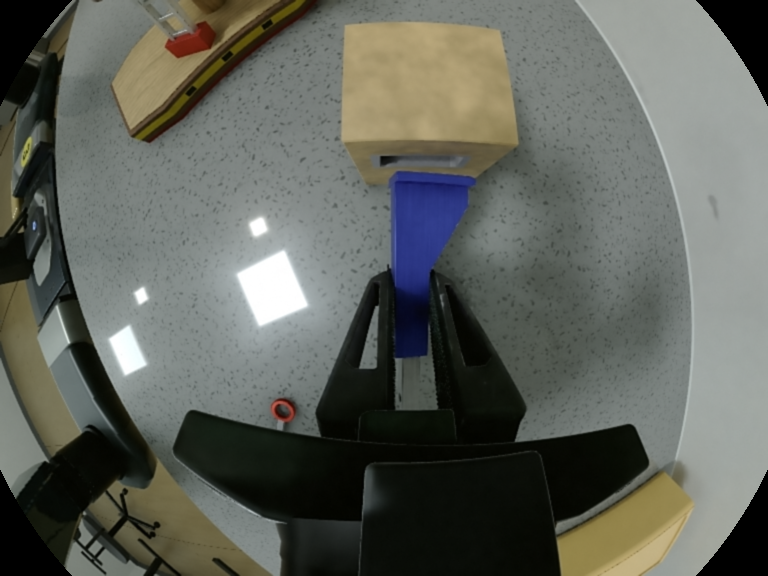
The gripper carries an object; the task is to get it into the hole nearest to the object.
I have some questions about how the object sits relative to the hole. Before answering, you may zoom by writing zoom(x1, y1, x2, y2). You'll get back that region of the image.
zoom(200, 120, 640, 560)
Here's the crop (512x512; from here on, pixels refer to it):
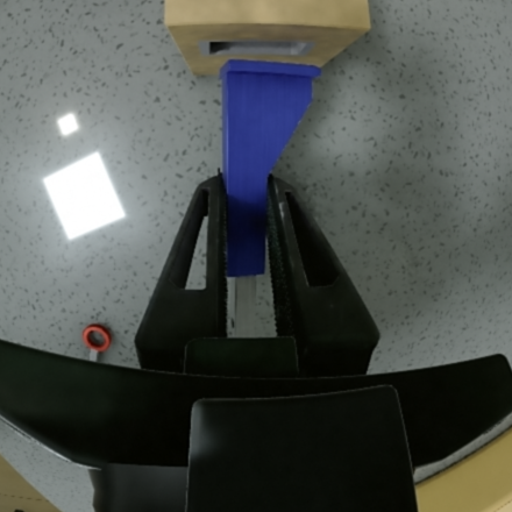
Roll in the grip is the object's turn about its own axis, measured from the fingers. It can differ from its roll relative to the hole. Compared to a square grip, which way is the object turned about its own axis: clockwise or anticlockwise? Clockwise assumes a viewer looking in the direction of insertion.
clockwise
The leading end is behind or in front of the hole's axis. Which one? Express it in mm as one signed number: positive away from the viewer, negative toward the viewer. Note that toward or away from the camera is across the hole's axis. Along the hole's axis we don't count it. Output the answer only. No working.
-1.2
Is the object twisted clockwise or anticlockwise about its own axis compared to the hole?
clockwise
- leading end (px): (269, 66)
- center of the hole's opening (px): (255, 48)
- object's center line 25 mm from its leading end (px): (270, 136)
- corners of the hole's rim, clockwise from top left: (207, 42), (307, 43), (297, 54), (209, 54)
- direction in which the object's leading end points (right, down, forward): [-0.01, -0.99, -0.16]
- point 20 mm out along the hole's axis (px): (257, 102)
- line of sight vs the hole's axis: 74°
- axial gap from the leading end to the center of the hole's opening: 7.3 mm
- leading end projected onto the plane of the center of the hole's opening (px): (269, 46)
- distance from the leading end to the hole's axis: 4.8 mm
